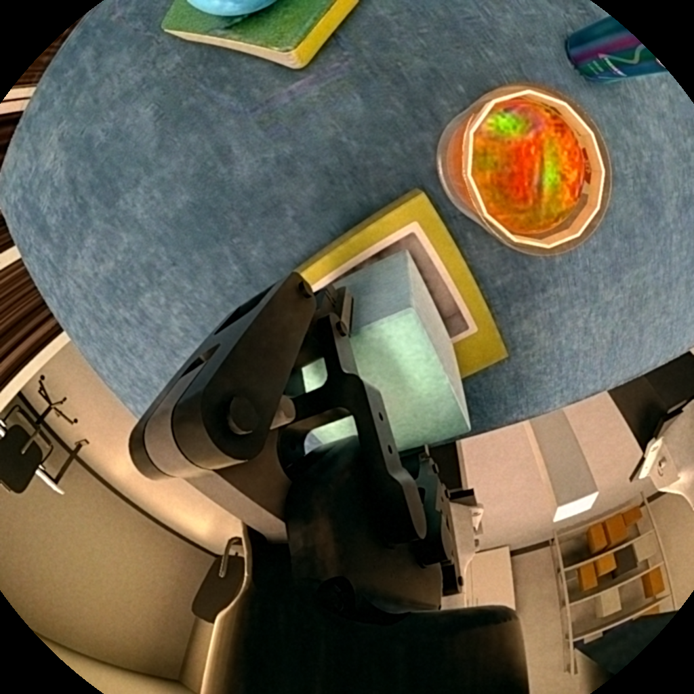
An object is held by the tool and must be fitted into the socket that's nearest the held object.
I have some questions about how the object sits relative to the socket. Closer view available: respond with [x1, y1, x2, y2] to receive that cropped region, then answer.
[150, 100, 480, 430]
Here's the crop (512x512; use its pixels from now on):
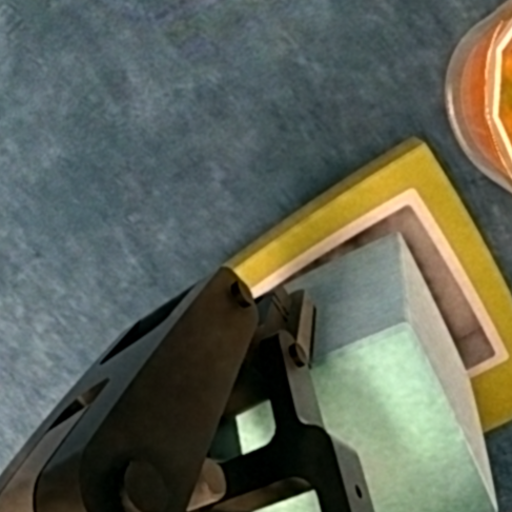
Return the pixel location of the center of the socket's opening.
(375, 329)
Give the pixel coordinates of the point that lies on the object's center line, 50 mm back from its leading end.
(347, 428)
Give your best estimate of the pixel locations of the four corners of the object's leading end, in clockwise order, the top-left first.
(231, 311), (397, 227), (469, 379), (321, 435)
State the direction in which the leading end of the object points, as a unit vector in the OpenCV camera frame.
[0.13, -0.58, 0.81]
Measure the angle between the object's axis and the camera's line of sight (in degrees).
31°
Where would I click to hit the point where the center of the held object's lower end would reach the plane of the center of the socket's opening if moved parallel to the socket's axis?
(354, 343)
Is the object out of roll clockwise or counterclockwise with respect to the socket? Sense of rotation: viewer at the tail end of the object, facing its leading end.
clockwise
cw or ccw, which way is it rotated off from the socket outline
cw
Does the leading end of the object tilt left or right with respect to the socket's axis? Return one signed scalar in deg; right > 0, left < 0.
1
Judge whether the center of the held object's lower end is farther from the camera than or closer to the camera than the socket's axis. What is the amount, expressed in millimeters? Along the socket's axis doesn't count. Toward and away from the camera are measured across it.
farther, 6.5 mm
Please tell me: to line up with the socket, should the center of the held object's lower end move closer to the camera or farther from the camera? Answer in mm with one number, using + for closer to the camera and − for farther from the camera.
6.5
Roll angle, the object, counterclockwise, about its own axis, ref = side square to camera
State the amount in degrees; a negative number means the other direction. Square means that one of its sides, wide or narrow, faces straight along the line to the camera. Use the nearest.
32
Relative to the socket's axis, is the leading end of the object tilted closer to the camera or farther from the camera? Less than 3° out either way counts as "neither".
neither
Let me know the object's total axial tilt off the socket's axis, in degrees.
1°
